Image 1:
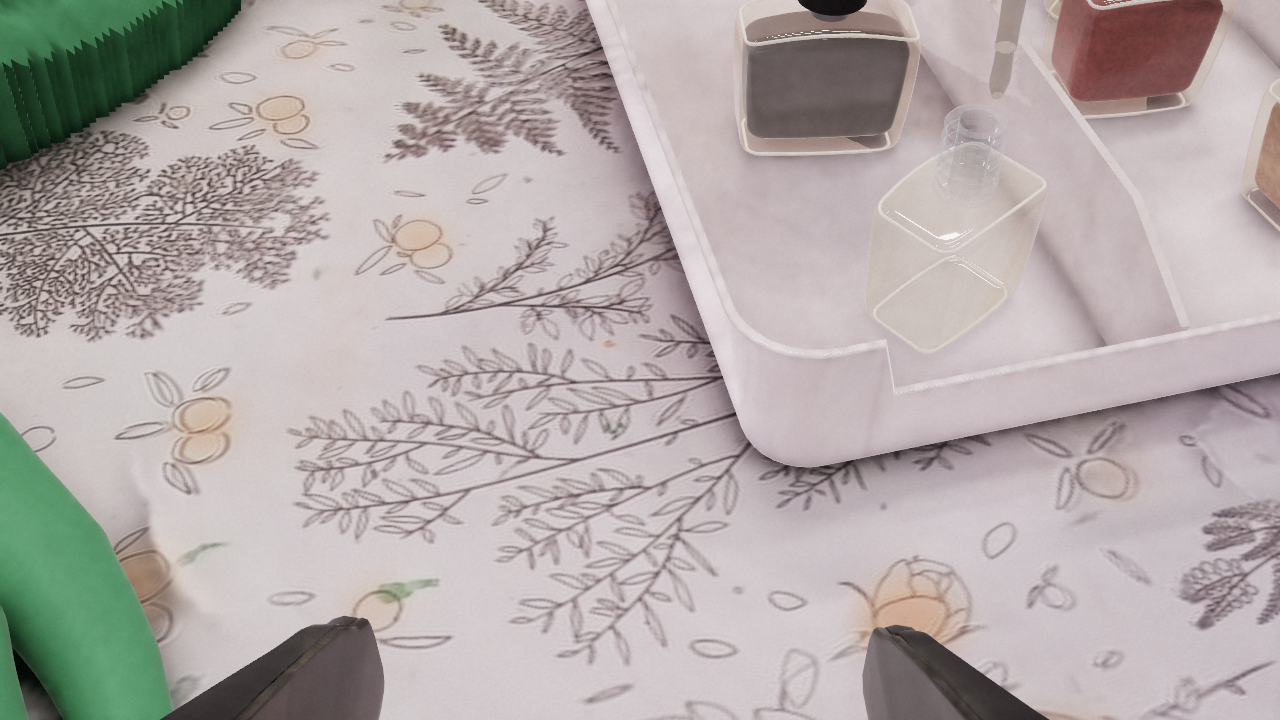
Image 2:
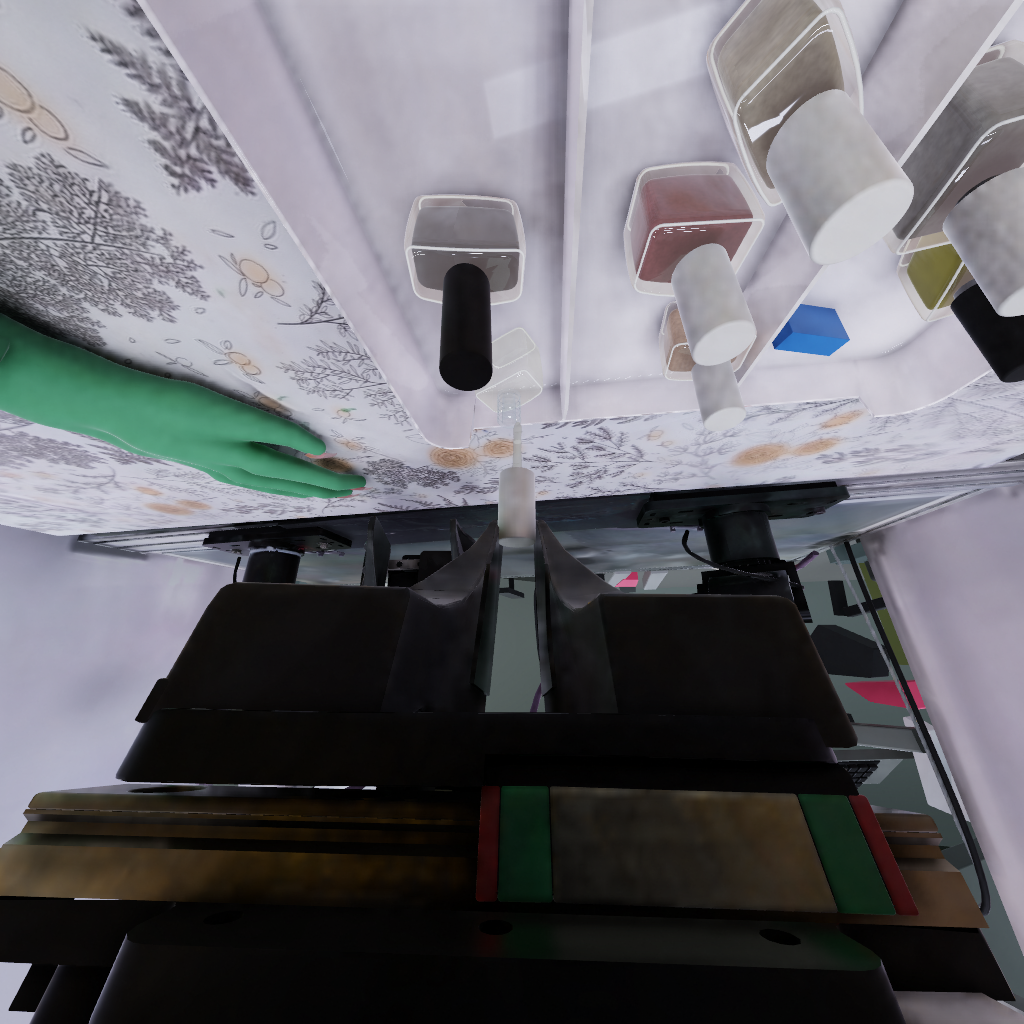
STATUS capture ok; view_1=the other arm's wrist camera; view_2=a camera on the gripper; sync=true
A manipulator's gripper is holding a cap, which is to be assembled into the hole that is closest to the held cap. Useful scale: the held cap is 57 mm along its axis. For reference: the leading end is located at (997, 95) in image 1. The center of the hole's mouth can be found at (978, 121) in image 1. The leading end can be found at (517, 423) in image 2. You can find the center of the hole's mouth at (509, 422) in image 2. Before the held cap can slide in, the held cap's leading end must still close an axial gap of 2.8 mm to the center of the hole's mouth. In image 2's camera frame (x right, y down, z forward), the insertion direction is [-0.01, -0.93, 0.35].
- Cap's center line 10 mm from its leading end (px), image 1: (1005, 47)
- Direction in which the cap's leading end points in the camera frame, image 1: [0.05, 0.67, 0.74]
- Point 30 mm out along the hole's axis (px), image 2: (510, 479)
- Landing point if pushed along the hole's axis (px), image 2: (517, 418)
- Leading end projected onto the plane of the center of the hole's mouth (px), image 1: (994, 108)
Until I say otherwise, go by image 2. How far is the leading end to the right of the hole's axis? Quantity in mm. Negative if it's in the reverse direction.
3.9
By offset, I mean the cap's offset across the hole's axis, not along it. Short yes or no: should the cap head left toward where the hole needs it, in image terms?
Yes
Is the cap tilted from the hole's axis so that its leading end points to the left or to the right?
Right
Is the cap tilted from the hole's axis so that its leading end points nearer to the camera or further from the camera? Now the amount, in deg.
0.5 degrees further
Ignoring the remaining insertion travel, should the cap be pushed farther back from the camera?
Yes.
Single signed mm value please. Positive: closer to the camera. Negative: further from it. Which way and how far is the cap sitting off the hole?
3.0
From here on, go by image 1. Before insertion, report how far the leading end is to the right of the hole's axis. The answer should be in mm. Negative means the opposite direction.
2.3
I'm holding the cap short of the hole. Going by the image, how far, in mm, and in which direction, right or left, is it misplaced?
2.3 mm, right
